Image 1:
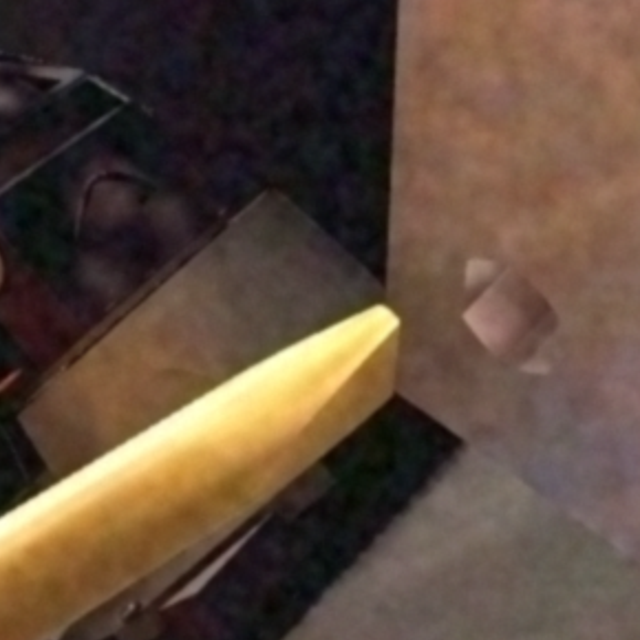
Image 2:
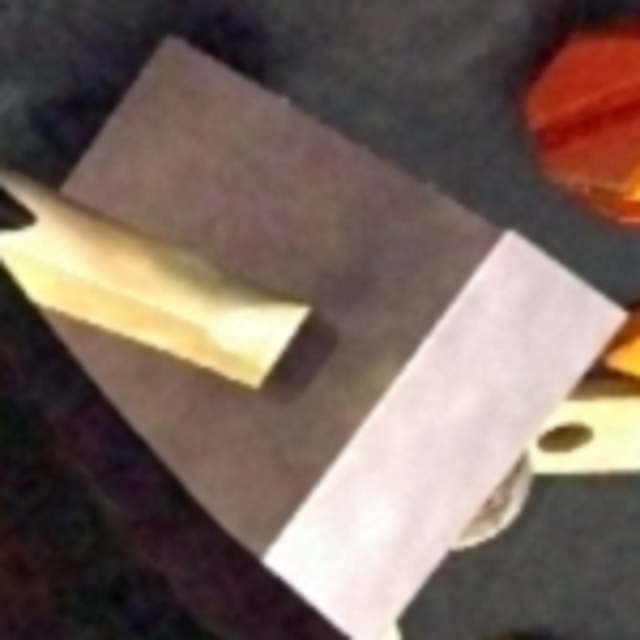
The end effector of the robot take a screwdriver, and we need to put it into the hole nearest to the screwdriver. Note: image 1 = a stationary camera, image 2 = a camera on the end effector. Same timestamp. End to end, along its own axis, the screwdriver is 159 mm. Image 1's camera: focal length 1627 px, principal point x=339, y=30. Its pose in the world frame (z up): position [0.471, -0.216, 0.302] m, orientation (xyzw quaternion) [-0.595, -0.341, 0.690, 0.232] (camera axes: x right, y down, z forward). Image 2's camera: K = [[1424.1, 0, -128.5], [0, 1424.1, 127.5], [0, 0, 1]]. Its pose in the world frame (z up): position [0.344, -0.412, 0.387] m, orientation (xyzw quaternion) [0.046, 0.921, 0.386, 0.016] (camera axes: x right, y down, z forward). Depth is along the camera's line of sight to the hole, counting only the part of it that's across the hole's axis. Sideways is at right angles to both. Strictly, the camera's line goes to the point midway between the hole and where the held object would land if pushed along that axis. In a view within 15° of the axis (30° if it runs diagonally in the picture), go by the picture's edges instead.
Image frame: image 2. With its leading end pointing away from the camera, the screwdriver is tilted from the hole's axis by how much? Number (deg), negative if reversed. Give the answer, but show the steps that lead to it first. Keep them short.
If it were straight, the screwdriver would be seen about 45° from end-on
It's seen about 34° from end-on
Its tail end leans 45 - 34 = 11° closer to the camera, so its leading end points farther from the camera
Final answer: 11
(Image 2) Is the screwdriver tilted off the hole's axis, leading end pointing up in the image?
Yes
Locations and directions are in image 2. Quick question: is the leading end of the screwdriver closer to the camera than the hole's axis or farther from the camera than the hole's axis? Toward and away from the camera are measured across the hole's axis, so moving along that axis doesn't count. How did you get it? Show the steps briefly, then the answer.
Image 2: leading end at x=277, y=342, hole at x=290, y=351
Image 1: leading end at x=389, y=348, hole at x=509, y=317
Let g be the gap along the axis, d the offset away from image 2's camera, and s the offset downward in image 2
s ≈ -0.1 mm
In image 2 it looks 1.9 mm out along the axis: 0.7 g + 0.71 d = 1.9
In image 1 it looks 10.8 mm out along the axis: 0.85 g - 0.24 d - 0.46 s = 10.8
Solving: g = 10.5 mm, d = -7.7 mm
Final answer: Closer
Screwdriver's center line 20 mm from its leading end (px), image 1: x=231, y=447
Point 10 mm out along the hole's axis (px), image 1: x=451, y=379
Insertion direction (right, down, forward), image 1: [0.64, -0.53, 0.56]
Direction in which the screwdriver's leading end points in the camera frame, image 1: [0.78, -0.39, 0.49]
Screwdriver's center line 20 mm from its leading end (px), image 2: x=181, y=302
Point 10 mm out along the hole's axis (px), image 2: x=240, y=322
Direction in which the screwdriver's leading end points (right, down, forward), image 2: [0.72, 0.32, 0.62]
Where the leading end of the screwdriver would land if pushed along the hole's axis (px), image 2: x=330, y=373
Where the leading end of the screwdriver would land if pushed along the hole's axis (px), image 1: x=451, y=286
